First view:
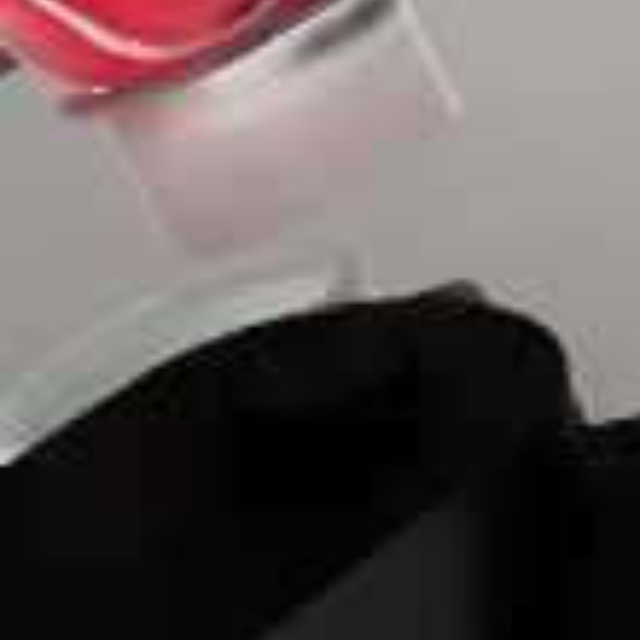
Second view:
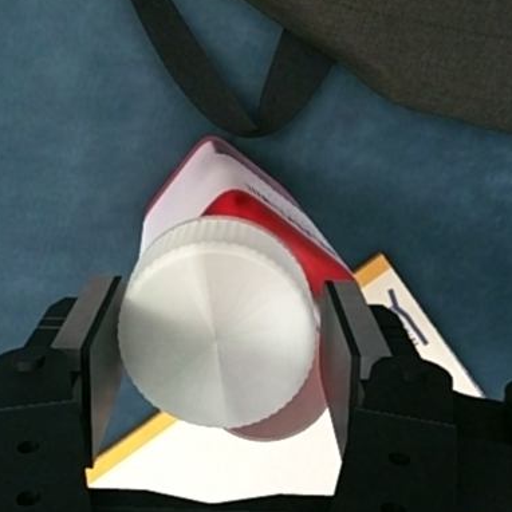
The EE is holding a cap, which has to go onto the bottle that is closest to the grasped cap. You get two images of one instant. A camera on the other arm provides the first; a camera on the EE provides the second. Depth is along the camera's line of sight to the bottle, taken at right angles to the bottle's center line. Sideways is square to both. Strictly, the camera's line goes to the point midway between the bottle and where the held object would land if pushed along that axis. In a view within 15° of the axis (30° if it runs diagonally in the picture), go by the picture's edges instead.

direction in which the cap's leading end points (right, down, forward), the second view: [0.04, -0.20, 0.98]
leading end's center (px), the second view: (219, 303)
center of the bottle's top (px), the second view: (266, 375)
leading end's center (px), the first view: (176, 341)
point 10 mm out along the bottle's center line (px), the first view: (356, 257)
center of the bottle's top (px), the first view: (316, 181)
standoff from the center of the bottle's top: 6.2 mm
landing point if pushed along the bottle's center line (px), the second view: (217, 294)
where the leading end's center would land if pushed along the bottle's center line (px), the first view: (150, 292)
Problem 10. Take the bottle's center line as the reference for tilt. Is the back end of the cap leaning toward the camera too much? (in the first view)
No
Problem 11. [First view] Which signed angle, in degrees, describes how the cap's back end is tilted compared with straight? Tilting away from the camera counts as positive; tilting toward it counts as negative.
+5°
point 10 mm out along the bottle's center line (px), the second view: (272, 395)
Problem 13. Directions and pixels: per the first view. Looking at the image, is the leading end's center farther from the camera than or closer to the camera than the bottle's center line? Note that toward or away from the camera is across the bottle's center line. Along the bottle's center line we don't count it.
closer
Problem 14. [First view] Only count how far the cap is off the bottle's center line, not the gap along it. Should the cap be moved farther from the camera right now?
Yes
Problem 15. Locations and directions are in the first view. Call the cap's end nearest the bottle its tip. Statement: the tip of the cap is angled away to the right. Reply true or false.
true
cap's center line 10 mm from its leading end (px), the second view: (218, 322)
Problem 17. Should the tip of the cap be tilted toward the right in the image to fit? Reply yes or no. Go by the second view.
no
